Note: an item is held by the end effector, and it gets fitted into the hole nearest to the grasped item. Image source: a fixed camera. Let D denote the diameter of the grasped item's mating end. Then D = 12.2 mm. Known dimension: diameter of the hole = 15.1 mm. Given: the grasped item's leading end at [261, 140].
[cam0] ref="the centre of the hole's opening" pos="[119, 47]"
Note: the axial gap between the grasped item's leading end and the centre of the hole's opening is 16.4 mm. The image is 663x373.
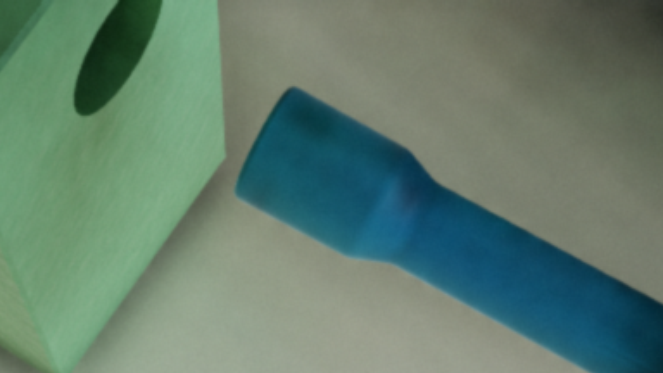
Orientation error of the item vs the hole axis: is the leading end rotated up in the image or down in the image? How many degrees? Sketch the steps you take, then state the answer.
Leading end at [261, 140]
30 mm back along its center line: [530, 289]
If it were straight, that would be at [523, 303]
The difference has a component of 16.2 px up in the image
At about 10.5 px/mm, that's 16.2 / 10.5 = 1.5 mm
Its tail end leans asin(1.5 / 30) = 3° that way, so its leading end points down in the image
Answer: 3° down
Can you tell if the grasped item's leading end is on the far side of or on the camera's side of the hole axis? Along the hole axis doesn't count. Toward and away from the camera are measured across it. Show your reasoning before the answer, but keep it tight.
Leading end at [261, 140], hole at [119, 47]
Gap along the axis ≈ 16.4 mm
Pushed straight in, it lands at [122, 53]
Its miss has a component of 5.4 px away from the camera
Scale that way ≈ 3.33 px/mm
Offset = 5.4 / 3.33 = 1.6 mm
Answer: far side
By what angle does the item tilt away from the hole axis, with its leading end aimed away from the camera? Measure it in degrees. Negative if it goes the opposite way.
-7
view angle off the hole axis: 71°
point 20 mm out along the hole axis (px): [291, 154]
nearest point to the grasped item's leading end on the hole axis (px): [259, 135]
